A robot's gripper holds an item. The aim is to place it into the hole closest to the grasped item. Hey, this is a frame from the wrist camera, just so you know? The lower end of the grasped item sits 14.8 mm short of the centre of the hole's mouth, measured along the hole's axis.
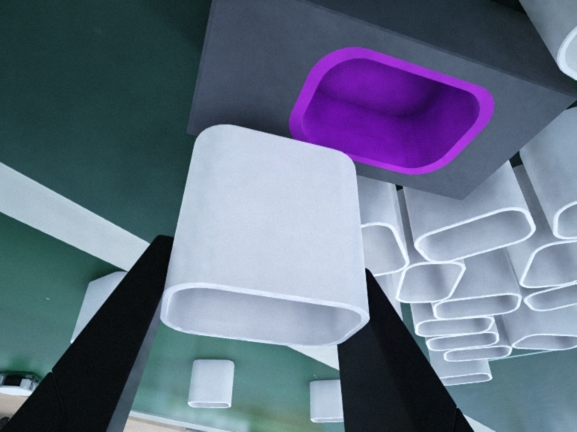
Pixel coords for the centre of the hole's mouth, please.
[388, 120]
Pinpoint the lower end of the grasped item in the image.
[272, 171]
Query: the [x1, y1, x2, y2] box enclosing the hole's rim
[301, 58, 478, 168]
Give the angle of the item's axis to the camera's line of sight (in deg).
49°
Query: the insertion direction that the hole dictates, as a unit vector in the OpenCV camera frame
[0.01, -0.82, 0.58]
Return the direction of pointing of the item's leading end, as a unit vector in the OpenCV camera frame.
[0.02, -0.82, 0.58]
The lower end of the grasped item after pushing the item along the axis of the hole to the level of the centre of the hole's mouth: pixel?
[273, 132]
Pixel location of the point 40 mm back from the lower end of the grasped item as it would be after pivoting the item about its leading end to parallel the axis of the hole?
[266, 312]
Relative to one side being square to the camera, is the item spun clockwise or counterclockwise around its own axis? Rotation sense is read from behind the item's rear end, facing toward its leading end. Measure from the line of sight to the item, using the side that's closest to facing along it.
clockwise
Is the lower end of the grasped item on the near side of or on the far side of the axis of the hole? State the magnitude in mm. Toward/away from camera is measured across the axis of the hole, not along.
far side, 0.5 mm
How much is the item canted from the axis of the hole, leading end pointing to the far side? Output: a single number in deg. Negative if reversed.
0
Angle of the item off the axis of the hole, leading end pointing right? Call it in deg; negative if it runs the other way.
1
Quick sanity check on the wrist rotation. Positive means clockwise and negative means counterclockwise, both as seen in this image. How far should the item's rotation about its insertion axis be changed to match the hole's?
2°
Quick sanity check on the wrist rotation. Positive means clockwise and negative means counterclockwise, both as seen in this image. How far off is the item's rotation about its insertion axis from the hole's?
-2°
